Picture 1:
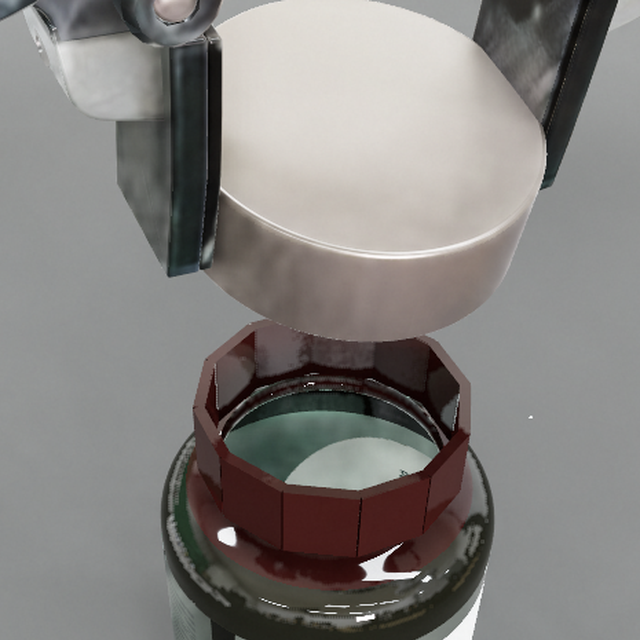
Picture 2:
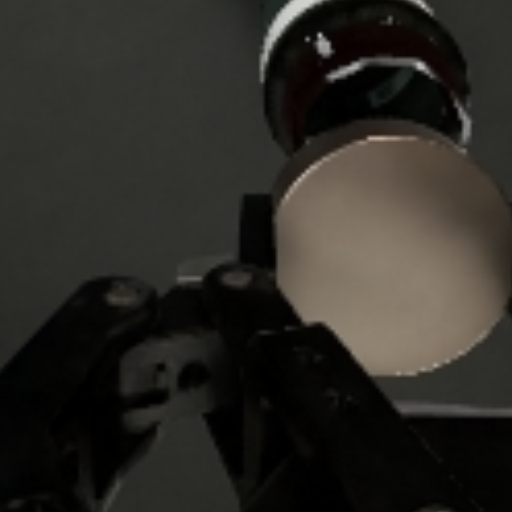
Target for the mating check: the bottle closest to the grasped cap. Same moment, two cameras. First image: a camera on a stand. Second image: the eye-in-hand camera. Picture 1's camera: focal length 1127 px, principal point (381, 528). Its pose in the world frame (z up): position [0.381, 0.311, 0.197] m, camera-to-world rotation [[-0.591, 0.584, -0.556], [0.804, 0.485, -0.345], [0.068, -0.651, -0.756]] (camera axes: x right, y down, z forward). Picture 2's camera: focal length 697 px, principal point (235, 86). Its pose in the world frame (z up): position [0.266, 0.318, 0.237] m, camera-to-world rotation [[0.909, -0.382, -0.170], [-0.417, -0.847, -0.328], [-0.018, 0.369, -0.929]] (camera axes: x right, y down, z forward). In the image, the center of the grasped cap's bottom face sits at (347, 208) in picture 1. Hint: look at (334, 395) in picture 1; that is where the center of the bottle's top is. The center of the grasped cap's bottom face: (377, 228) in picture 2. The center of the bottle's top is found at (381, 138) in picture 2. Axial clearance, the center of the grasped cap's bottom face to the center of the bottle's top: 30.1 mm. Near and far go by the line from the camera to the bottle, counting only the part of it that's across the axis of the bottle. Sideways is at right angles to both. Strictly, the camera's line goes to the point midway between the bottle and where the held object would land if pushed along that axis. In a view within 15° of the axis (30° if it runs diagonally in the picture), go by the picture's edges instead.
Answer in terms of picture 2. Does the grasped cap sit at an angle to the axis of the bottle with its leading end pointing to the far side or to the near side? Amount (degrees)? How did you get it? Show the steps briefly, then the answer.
Leading end at (377, 228)
10 mm back along its center line: (385, 245)
If it were straight, that would be at (384, 253)
The difference has a component of 7.0 px to the near side
At about 3.75 px/mm, that's 7.0 / 3.75 = 1.9 mm
Its back end leans asin(1.9 / 10) = 11° that way, so its leading end points to the far side
Final answer: Far side, 11°
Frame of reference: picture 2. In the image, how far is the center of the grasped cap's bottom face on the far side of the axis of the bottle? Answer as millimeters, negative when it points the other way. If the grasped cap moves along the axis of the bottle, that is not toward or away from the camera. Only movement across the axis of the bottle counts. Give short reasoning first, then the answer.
Picture 2: leading end at (377, 228), bottle at (381, 138)
Picture 1: leading end at (347, 208), bottle at (334, 395)
Let g be the gap along the axis, d the offset away from picture 2's camera, and s the offset to the right in picture 2
s ≈ -8.7 mm
In picture 2 it looks 19.5 mm out along the axis: 0.47 g + 0.88 d + 0.04 s = 19.5
In picture 1 it looks 29.5 mm out along the axis: 0.74 g + 0.43 d - 0.52 s = 29.5
Solving: g = 29.9 mm, d = 6.6 mm
Final answer: 6.6
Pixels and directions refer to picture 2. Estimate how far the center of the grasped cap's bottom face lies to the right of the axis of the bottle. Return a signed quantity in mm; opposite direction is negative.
-8.7
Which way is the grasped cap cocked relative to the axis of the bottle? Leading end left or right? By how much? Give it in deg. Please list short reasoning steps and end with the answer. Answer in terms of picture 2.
Leading end at (377, 228)
10 mm back along its center line: (385, 245)
If it were straight, that would be at (384, 253)
The difference has a component of 3.0 px right
At about 4.5 px/mm, that's 3.0 / 4.5 = 0.7 mm
Its back end leans asin(0.7 / 10) = 4° that way, so its leading end points left
Final answer: Left, 4°
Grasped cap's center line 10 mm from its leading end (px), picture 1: (356, 158)
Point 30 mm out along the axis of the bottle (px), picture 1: (341, 249)
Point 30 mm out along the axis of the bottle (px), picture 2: (404, 195)
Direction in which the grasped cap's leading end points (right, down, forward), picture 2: [0.02, -0.18, 0.98]
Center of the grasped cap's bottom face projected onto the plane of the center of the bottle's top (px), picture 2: (358, 168)
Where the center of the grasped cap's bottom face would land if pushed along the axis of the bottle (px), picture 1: (339, 354)
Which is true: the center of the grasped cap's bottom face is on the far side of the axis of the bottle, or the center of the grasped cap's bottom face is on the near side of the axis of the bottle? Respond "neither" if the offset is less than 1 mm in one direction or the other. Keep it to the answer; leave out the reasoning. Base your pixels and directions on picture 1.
Far side
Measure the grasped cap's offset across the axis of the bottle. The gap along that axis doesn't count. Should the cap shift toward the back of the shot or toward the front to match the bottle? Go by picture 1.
Toward the front
